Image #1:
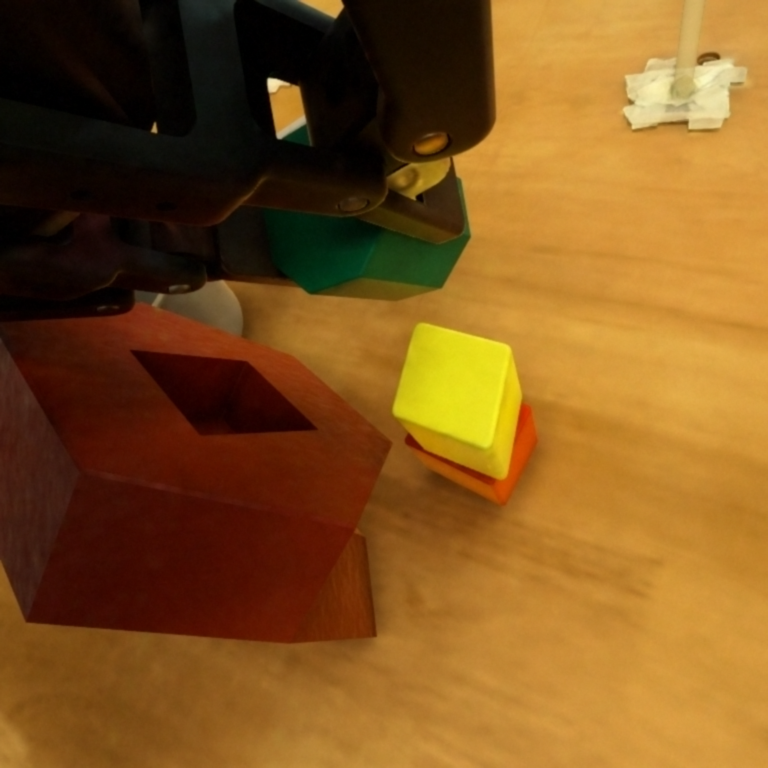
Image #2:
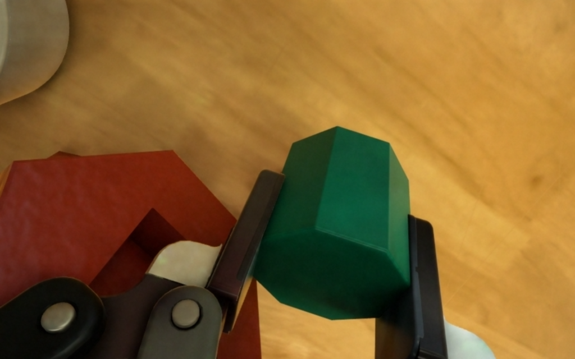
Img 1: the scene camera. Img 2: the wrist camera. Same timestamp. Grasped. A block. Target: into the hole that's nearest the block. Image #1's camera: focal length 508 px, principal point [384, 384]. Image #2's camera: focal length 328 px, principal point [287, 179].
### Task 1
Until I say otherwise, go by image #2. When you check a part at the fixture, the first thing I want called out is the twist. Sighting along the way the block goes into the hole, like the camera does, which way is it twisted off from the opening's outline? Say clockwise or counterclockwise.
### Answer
counterclockwise
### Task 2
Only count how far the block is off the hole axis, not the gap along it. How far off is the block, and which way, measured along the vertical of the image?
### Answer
3.1 mm toward the top
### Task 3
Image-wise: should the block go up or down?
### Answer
Down
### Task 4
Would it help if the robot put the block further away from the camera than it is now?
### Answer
No
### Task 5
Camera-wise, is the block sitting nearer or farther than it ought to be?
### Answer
farther
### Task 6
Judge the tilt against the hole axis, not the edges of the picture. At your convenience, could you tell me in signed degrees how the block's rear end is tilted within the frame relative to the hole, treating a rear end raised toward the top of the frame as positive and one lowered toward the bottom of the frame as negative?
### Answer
-7°
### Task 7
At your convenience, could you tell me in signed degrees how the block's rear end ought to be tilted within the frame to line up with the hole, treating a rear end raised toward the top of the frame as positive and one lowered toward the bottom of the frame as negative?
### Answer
+7°
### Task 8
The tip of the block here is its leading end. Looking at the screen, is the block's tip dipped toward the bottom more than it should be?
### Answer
No
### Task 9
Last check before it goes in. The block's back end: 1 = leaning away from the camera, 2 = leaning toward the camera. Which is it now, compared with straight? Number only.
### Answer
2
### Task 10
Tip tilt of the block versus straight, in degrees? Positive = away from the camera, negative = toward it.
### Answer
+2°
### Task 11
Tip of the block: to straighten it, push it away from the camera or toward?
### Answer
Toward
